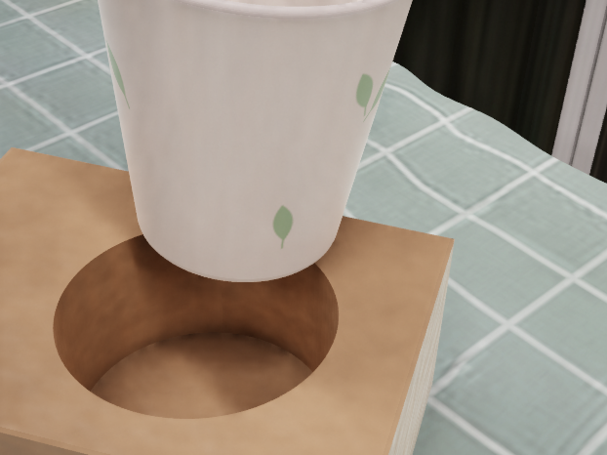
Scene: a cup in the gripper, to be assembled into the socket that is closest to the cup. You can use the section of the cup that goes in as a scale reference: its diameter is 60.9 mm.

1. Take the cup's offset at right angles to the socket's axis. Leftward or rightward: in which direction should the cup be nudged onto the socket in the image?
Leftward
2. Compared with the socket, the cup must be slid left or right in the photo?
Left
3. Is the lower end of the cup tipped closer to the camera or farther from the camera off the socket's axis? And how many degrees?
Farther, 1°
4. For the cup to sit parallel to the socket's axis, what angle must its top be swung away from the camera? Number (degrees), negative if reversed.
1
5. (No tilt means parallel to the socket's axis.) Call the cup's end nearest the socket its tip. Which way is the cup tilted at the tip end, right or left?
Left
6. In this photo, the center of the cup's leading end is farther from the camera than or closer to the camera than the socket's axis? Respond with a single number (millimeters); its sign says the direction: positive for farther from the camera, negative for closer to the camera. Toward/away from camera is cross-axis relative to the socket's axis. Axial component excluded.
32
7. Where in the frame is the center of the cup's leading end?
[238, 220]
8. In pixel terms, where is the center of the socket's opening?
[198, 311]
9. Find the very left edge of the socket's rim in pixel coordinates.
[53, 319]
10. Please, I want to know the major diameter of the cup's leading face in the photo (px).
197 px
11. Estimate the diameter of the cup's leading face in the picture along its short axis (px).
121 px
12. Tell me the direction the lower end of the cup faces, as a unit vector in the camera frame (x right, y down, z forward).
[-0.14, 0.74, 0.65]
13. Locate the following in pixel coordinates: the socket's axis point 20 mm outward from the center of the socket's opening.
[194, 246]
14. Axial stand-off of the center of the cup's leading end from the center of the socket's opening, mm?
2 mm
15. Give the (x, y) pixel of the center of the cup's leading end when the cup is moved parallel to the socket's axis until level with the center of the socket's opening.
[239, 226]
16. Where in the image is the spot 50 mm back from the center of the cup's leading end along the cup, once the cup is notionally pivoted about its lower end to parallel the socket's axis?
[233, 46]
